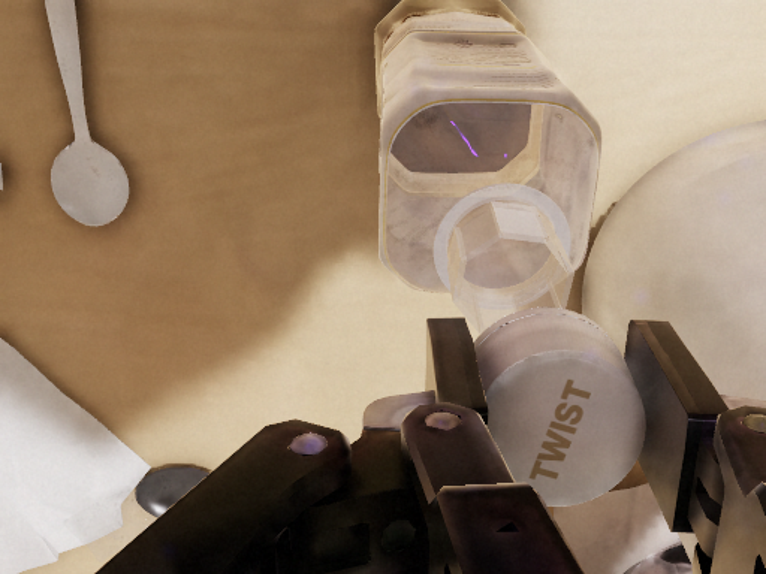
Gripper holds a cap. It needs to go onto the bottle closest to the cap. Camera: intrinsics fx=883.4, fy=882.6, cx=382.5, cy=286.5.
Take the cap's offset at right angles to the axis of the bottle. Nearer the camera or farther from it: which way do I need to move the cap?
Nearer the camera.

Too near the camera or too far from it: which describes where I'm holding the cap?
Too far from it.

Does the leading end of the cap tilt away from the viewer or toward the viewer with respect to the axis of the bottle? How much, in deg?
Away, 10°

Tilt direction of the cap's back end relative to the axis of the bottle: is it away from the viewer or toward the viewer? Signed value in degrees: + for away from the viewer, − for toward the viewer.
-10

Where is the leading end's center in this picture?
[541, 385]

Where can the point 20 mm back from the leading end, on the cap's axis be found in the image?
[560, 430]

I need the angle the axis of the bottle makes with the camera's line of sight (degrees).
28°

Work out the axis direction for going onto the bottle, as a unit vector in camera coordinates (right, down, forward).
[0.00, -0.45, 0.90]

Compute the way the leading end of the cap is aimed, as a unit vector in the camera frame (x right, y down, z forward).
[0.01, -0.28, 0.96]

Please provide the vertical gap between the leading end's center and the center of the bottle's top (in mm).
26.6 mm

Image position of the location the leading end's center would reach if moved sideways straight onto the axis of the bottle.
[531, 349]

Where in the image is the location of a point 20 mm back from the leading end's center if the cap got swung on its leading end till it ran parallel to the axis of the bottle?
[559, 448]

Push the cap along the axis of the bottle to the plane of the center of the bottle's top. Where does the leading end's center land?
[521, 319]
